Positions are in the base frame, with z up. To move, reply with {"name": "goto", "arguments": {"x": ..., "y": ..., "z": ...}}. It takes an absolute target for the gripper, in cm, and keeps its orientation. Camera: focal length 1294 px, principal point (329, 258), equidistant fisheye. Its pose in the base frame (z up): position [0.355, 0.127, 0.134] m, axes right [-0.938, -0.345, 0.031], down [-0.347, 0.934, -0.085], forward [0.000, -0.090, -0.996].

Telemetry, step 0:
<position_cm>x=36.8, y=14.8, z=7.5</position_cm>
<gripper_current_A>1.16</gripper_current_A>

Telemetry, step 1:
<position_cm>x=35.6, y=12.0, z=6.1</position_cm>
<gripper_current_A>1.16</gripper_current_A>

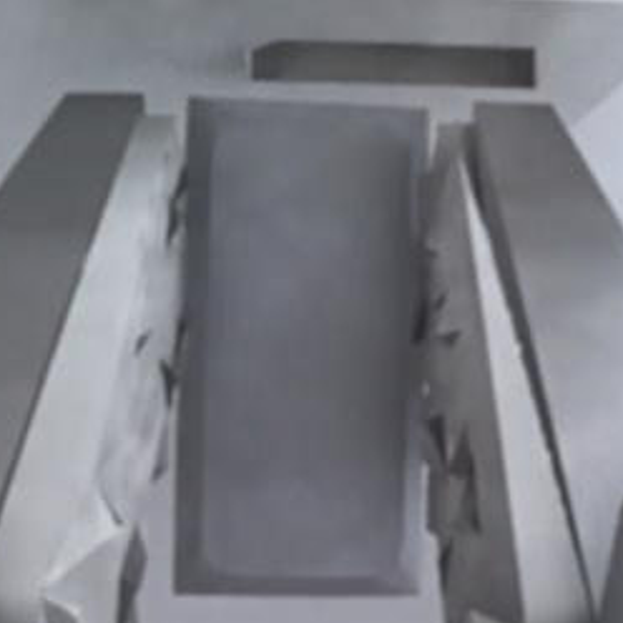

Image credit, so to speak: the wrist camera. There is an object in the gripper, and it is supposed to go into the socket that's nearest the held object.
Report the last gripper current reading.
1.16 A

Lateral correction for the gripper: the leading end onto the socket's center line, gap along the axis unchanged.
{"name": "goto", "arguments": {"x": 35.1, "y": 11.8, "z": 6.3}}

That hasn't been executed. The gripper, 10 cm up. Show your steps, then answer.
Now at x=35.6, y=12.0, z=6.1
Move by x=0.0, y=0.0, z=10.0
x: 35.6 + 0.0 = 35.6
y: 12.0 + 0.0 = 12.0
z: 6.1 + 10.0 = 16.1
Answer: {"name": "goto", "arguments": {"x": 35.6, "y": 12.0, "z": 16.1}}
